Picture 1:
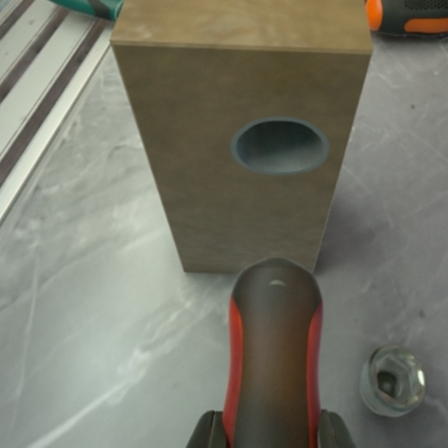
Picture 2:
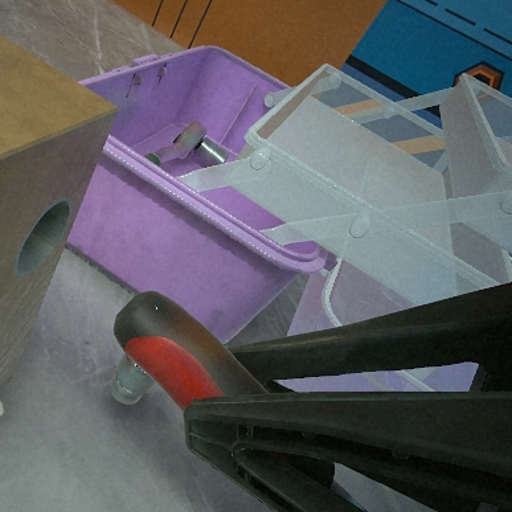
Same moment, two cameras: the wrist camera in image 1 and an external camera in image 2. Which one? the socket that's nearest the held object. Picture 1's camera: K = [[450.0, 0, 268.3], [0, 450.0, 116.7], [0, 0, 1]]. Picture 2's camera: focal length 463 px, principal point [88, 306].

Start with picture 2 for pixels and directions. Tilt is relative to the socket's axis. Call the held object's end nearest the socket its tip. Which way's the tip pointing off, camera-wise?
Toward the camera.

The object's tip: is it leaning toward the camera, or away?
toward

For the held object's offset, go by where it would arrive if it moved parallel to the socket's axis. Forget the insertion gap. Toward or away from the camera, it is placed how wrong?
Too far away from the camera

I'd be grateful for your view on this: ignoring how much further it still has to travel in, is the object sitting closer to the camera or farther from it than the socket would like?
farther
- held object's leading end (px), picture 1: [277, 261]
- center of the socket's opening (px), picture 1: [280, 149]
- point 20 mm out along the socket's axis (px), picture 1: [279, 219]
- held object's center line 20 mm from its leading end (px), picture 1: [273, 363]
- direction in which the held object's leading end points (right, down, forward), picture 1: [0.05, -0.88, 0.47]
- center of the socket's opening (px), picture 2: [44, 237]
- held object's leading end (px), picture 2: [126, 303]
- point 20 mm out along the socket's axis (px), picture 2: [103, 278]
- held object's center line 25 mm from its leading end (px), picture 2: [193, 369]
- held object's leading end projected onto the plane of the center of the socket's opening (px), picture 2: [42, 244]
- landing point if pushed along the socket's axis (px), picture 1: [279, 154]
